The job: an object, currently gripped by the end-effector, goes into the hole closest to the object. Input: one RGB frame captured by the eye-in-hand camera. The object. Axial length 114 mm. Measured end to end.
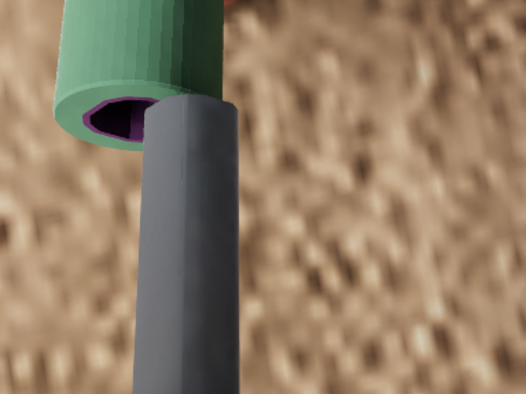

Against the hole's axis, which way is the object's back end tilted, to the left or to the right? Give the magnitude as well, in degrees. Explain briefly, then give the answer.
Leading end at [191, 114]
30 mm back along its center line: [186, 347]
If it were straight, that would be at [184, 347]
The difference has a component of 2.7 px to the right
At about 8.51 px/mm, that's 2.7 / 8.51 = 0.3 mm
Its back end leans asin(0.3 / 30) = 1° that way, so its leading end points to the left
=> Right, 1°

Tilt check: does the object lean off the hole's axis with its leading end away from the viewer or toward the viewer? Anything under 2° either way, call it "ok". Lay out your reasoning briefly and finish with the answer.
If it were straight, the object would be seen about 66° from end-on
It's seen about 66° from end-on
Its back end leans 66 - 66 = 0°
=> ok

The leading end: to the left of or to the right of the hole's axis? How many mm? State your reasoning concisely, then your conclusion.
Leading end at [191, 114], hole at [138, 120]
Gap along the axis ≈ 3.5 mm
Pushed straight in, it lands at [192, 90]
Its miss has a component of 52.4 px to the right
Scale that way ≈ 7.16 px/mm
Offset = 52.4 / 7.16 = 7.3 mm
=> Right, 7.3 mm

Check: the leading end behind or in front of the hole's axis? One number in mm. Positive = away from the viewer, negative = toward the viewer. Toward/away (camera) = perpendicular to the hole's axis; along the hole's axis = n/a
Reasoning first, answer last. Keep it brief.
Leading end at [191, 114], hole at [138, 120]
Gap along the axis ≈ 3.5 mm
Pushed straight in, it lands at [192, 90]
Its miss has a component of 33.1 px toward the viewer
Scale that way ≈ 2.97 px/mm
Offset = 33.1 / 2.97 = 11.1 mm
=> -11.1
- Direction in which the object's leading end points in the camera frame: [0.00, -0.91, 0.41]
